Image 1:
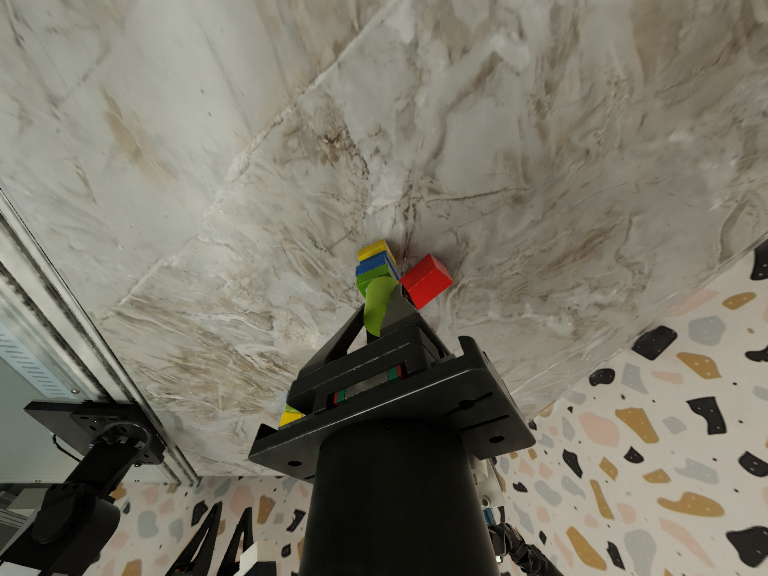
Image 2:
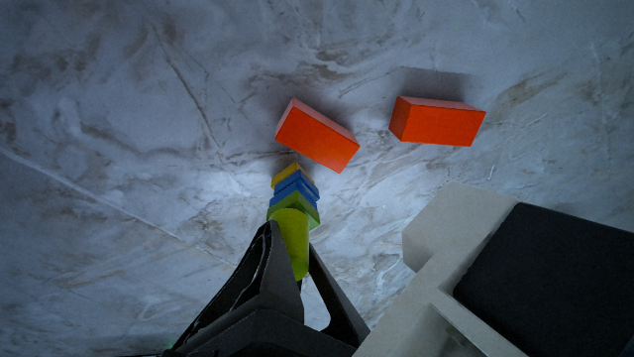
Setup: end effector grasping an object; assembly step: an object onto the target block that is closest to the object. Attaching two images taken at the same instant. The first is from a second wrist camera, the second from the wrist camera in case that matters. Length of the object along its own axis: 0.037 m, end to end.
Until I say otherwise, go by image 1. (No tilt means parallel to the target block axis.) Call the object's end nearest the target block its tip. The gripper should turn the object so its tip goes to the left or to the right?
So the tip goes to the left.
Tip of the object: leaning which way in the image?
Right
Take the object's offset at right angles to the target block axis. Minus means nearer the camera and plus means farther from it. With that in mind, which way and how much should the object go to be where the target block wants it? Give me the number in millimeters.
+2.1 mm
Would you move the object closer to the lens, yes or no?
No
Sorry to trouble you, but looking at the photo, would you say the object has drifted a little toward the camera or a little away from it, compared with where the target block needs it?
toward
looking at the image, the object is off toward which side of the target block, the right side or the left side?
the right side
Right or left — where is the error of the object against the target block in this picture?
Right
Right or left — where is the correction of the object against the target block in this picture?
Left
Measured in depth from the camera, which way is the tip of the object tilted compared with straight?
Away from the camera
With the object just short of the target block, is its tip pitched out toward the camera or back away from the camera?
Back away from the camera
